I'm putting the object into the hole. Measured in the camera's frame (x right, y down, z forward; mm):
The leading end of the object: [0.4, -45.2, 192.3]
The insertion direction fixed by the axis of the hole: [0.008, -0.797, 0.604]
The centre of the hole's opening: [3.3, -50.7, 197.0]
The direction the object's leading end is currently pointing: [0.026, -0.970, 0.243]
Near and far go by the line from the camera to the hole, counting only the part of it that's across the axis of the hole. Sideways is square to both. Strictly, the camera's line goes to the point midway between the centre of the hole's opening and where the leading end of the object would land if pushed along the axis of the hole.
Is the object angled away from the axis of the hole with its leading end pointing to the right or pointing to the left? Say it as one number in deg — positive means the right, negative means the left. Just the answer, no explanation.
1

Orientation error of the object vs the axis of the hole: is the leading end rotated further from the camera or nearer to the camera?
Nearer

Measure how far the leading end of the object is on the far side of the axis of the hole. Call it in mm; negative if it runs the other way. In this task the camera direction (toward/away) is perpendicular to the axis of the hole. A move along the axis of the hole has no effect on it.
-0.4

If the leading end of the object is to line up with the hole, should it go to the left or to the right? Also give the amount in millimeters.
Right, 2.9 mm
